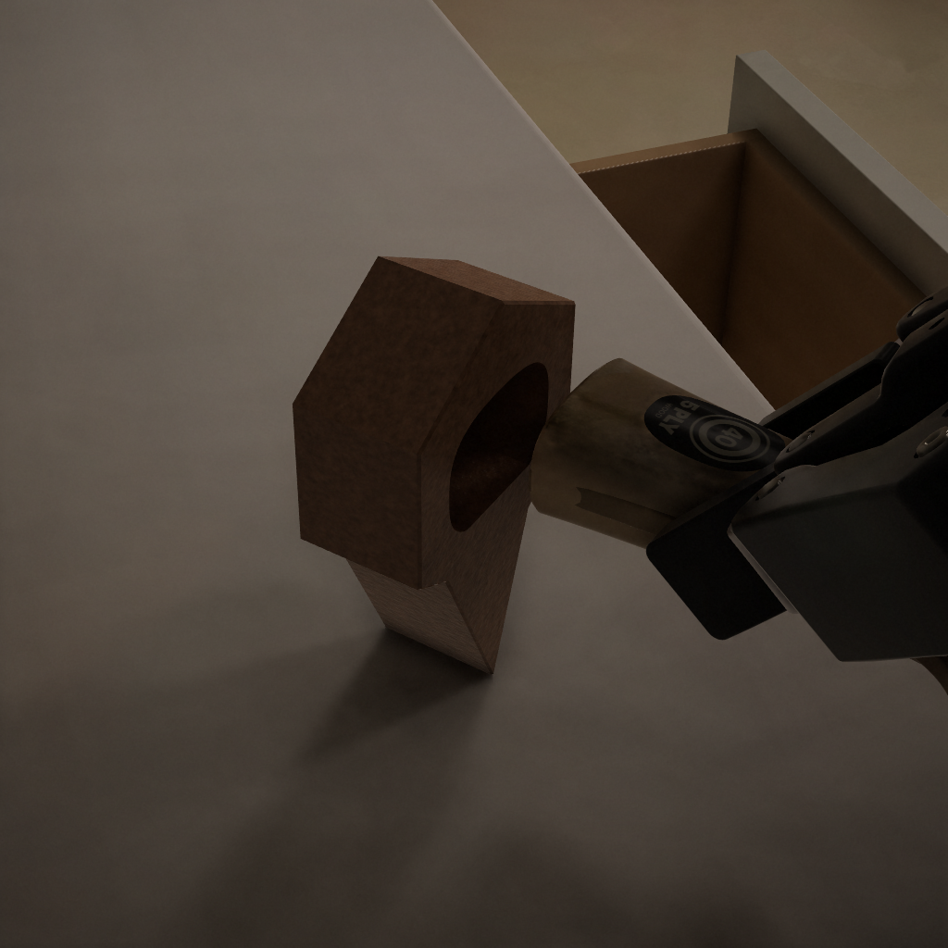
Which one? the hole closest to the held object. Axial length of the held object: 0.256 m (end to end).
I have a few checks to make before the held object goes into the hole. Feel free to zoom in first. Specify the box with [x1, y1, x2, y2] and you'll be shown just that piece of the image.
[380, 240, 750, 610]
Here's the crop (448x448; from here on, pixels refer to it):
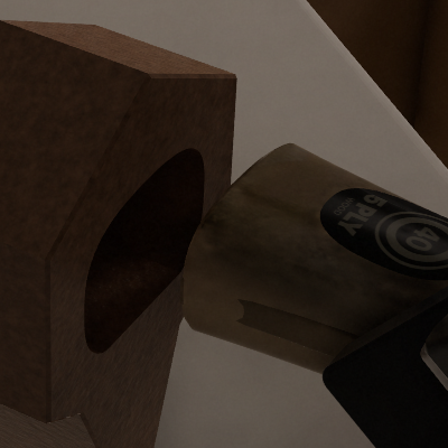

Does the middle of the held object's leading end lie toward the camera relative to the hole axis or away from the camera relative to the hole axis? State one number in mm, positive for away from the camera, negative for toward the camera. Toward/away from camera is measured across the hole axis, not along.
11.0

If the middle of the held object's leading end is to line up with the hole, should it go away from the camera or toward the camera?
Toward

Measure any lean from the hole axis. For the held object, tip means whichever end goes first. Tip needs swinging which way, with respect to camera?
Toward the camera.

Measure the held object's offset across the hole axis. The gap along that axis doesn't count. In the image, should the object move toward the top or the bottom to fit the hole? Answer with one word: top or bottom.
bottom

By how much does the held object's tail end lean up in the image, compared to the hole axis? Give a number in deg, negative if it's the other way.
-2.2

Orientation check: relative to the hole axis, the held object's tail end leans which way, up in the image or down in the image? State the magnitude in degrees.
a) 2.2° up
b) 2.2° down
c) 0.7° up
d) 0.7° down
b

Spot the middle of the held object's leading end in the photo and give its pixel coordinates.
[236, 229]

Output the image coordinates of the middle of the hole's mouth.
[146, 246]

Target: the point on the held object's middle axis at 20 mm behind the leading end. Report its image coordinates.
[346, 277]

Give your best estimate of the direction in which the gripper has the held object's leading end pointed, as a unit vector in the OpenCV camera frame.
[-0.81, -0.37, 0.44]

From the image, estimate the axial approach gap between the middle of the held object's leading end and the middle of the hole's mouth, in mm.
8.5 mm

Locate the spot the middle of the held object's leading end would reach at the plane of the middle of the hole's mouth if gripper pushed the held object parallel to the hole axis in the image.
[189, 211]

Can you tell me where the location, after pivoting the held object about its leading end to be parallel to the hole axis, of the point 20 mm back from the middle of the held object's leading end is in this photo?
[350, 273]
